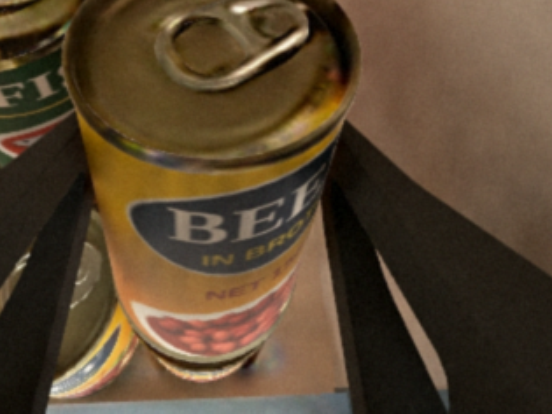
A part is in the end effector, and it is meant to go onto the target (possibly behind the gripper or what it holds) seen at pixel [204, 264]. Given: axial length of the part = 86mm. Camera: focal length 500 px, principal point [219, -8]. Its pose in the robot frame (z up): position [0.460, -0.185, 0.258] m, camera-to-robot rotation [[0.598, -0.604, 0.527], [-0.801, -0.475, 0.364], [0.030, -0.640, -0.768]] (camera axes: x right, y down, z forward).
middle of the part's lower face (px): [205, 253]
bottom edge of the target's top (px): [202, 373]
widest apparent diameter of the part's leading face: 193 px
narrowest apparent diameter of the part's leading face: 184 px
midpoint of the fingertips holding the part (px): [210, 126]
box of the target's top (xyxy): [118, 178, 289, 371]

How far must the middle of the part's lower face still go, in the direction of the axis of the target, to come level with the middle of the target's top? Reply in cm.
Hard to tell when looking along the axis: about 0 to 1.8 cm. A side view would settle it.
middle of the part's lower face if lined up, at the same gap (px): [205, 253]
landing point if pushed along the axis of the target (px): [205, 264]
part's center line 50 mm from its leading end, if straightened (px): [207, 196]

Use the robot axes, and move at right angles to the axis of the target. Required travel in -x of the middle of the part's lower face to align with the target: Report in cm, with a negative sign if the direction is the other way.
0.0

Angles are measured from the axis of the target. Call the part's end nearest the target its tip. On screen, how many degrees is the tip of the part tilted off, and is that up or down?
12°, down

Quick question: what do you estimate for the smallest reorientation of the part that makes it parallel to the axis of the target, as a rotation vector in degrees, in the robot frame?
[7, -10, 0]

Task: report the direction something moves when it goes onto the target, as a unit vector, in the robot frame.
[0.00, 0.00, -1.00]
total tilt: 12°
